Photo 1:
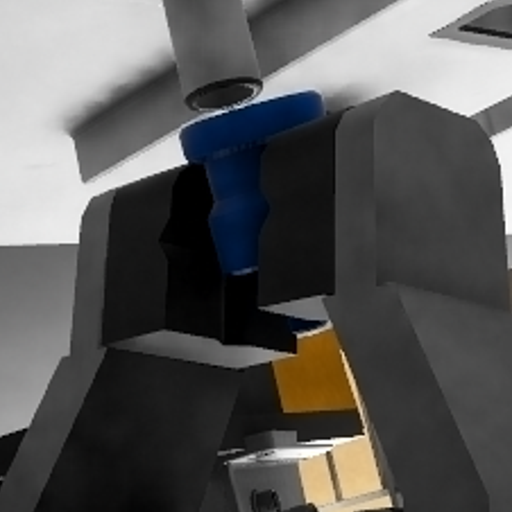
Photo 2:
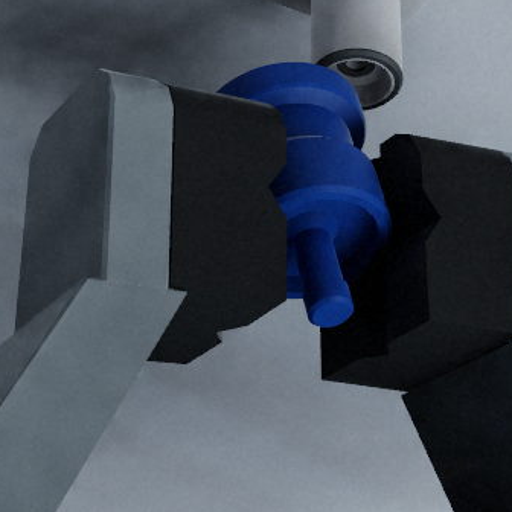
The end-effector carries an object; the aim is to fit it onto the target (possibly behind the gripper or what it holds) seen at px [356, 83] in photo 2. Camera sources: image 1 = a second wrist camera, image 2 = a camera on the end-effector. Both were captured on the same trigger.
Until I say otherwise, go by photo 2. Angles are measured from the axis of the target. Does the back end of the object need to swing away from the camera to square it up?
Yes
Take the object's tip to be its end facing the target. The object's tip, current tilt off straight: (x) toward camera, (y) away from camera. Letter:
y
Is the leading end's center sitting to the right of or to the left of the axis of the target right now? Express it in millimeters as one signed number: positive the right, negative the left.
-7
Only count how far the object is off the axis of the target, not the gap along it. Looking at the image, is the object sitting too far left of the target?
Yes
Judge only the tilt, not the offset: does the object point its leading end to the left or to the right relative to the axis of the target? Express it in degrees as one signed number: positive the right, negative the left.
-12.2
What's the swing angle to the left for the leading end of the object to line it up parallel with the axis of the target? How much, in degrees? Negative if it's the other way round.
-12.2
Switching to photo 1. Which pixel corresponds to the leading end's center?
(248, 110)
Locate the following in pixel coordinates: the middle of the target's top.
(225, 98)
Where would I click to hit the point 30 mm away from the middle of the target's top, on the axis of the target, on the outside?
(292, 384)
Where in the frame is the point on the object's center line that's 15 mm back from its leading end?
(290, 257)
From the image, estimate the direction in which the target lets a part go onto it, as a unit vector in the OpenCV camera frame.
[-0.25, -0.90, 0.36]
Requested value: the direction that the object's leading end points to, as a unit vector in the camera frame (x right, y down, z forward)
[-0.28, -0.95, 0.13]
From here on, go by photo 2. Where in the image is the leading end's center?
(278, 120)
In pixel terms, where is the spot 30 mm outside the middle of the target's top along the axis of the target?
(359, 380)
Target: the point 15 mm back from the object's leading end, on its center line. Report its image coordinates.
(313, 247)
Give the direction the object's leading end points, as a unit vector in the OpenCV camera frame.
[-0.29, -0.64, 0.72]
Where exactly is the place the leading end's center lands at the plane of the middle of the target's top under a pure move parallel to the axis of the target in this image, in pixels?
(279, 85)
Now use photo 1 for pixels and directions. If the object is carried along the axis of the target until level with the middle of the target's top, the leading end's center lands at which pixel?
(239, 73)
